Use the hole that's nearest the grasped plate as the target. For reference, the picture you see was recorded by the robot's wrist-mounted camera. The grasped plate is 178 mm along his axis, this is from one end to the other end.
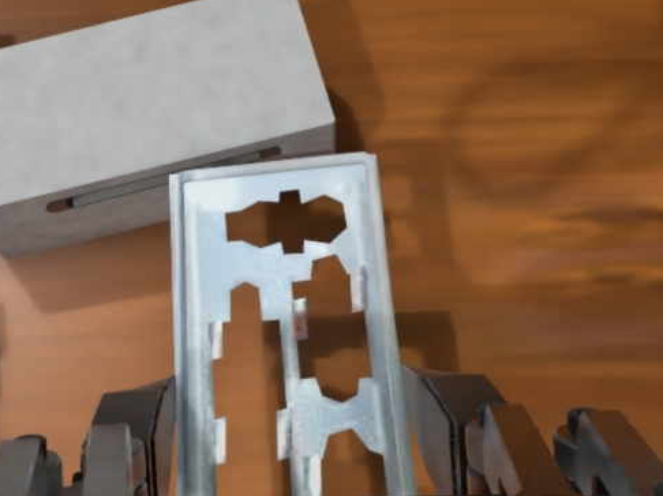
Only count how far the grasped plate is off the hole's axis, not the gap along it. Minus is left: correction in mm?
-27.9 mm

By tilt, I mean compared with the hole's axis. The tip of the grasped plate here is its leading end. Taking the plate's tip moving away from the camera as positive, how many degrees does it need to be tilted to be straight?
-2°

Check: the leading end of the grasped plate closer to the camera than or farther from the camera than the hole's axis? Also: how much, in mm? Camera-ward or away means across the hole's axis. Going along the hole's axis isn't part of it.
closer, 19.3 mm

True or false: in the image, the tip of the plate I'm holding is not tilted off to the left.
True

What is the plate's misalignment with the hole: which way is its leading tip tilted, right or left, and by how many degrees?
Right, 10 degrees
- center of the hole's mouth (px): (162, 178)
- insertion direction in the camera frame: [-0.22, -0.86, 0.46]
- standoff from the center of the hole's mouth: 10.6 mm
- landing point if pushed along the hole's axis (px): (260, 122)
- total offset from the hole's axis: 33.9 mm
